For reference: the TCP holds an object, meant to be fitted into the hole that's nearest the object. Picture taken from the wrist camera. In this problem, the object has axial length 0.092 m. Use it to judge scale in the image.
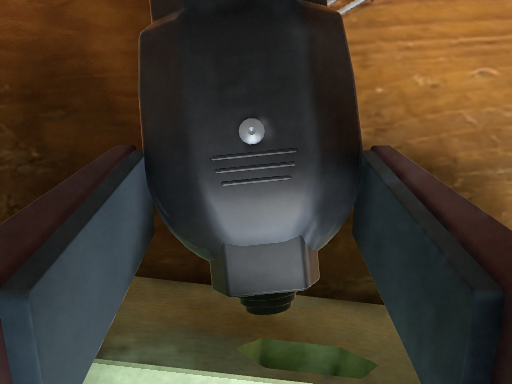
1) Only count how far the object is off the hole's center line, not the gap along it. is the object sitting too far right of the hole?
no

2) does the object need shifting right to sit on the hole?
yes

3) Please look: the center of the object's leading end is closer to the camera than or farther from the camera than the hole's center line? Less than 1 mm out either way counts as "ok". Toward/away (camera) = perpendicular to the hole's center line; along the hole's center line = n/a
farther

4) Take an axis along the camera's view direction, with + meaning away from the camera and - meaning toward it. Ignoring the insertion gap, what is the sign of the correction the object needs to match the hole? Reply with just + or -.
-

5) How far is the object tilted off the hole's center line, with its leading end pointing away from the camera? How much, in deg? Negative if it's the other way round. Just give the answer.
7

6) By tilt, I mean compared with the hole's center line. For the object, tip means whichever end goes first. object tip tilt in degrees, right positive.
12

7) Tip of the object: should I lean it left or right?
Left.

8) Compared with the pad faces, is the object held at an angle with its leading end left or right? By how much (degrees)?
right, 6°
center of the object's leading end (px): [268, 308]
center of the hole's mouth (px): [306, 356]
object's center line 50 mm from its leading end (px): [244, 68]
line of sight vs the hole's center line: 75°
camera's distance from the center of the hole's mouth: 9.8 cm
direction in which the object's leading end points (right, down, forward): [0.10, 0.99, 0.05]
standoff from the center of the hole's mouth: 0.60 cm
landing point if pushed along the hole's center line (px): [265, 337]
